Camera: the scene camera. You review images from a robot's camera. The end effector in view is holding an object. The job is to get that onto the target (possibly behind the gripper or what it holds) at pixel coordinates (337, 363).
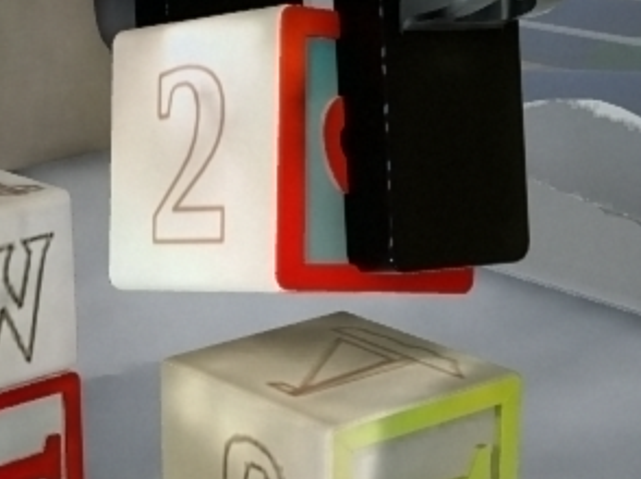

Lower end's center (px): (288, 292)
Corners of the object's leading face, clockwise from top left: (106, 289), (276, 291), (476, 295), (298, 293)
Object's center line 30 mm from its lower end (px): (293, 30)
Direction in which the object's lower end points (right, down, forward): [-0.02, 1.00, 0.05]
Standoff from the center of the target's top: 9.4 mm
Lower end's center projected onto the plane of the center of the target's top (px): (288, 369)
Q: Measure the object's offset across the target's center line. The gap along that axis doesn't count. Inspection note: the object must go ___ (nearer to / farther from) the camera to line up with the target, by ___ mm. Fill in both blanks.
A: Farther from, 2.0 mm
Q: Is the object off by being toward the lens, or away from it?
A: Toward the lens, 2.0 mm.
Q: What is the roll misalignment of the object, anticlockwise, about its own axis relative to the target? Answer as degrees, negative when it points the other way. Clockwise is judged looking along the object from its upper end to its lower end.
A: 1
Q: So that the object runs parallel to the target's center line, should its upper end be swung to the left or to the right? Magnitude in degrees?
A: Left, 1°
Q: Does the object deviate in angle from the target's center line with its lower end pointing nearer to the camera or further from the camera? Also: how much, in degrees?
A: Nearer, 18°
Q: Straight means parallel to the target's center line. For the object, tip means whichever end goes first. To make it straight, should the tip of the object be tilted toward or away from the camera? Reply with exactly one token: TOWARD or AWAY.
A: AWAY
